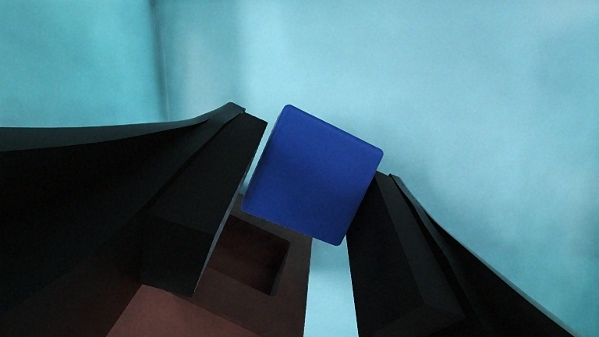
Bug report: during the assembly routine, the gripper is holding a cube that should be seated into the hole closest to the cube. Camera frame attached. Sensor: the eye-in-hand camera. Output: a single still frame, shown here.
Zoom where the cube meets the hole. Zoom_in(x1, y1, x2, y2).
zoom_in(80, 57, 360, 337)
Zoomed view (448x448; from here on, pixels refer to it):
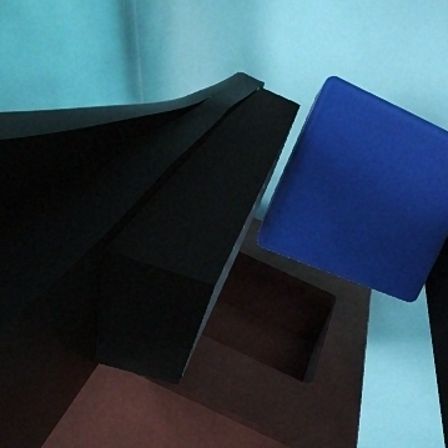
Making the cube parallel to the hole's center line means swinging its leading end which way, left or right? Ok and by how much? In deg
right, 1°
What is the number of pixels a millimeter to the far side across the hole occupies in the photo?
2.4
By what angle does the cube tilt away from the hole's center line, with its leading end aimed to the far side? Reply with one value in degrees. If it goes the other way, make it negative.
-6
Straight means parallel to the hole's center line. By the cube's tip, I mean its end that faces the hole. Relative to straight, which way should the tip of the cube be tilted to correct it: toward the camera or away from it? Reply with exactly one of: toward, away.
away
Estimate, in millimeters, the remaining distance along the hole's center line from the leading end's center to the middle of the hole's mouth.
21 mm
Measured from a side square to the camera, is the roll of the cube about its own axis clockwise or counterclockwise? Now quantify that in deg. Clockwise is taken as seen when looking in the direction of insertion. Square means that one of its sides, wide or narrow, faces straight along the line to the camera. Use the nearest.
counterclockwise, 13°
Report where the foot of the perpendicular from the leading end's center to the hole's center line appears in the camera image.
(289, 228)
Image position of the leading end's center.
(330, 248)
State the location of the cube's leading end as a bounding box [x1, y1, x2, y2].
[252, 205, 416, 308]
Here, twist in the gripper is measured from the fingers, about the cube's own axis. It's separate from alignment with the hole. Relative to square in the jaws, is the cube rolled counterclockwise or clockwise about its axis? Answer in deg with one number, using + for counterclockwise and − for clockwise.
0
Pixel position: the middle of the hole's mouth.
(259, 300)
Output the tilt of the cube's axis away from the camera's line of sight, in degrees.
74°
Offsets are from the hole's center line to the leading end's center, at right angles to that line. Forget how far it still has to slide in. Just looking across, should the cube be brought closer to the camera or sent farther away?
farther away
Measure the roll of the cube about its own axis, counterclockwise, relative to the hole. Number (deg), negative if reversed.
+13
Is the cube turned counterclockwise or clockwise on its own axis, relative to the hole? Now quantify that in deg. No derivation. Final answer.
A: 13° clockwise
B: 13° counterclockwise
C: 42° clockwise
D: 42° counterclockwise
B
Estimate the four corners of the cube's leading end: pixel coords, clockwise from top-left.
(267, 205), (377, 250), (416, 308), (252, 247)
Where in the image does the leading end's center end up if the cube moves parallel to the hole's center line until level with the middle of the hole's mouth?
(297, 322)
